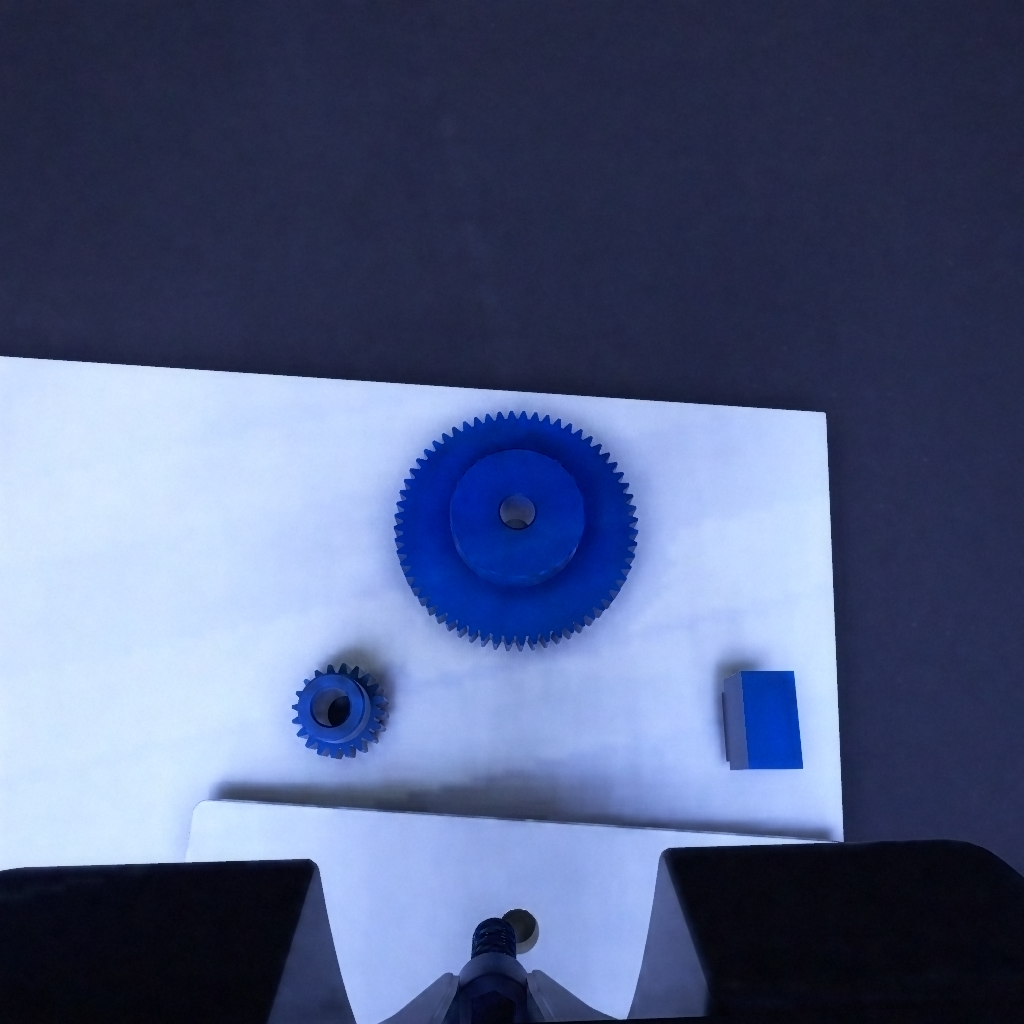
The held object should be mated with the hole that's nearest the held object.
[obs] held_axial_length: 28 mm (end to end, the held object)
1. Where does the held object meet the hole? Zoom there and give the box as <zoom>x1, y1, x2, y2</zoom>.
<zoom>360, 804, 580, 1024</zoom>
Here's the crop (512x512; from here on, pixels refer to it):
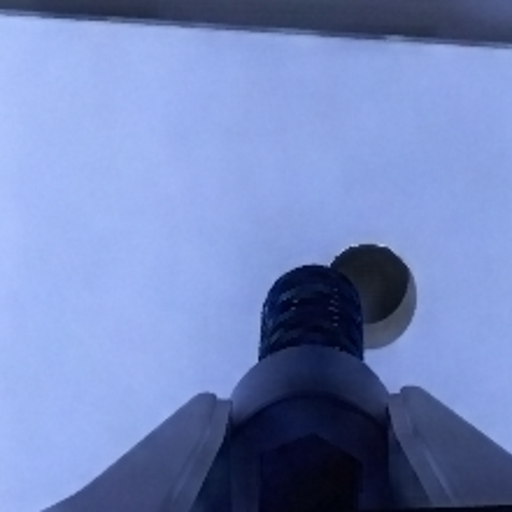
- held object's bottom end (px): (312, 312)
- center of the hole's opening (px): (368, 296)
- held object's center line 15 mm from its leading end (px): (310, 399)
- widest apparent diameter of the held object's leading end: 103 px
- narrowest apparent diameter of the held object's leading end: 99 px
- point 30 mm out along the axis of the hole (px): (379, 353)
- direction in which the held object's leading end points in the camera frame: [-0.01, 0.05, 1.00]
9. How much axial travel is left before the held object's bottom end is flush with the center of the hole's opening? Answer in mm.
Unclear when looking along the axis: roughly 13 to 35 mm. A side view would settle it.
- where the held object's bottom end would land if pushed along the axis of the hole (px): (311, 259)
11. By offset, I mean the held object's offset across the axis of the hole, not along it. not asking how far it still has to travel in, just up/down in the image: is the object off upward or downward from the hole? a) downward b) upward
b
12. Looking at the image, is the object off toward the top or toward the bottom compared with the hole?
It's off toward the top of the image.
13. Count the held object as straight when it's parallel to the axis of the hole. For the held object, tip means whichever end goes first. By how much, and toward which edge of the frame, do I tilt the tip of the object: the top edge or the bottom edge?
14° toward the bottom edge
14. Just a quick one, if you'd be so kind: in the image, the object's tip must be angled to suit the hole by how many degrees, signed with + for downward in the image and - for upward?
+14°
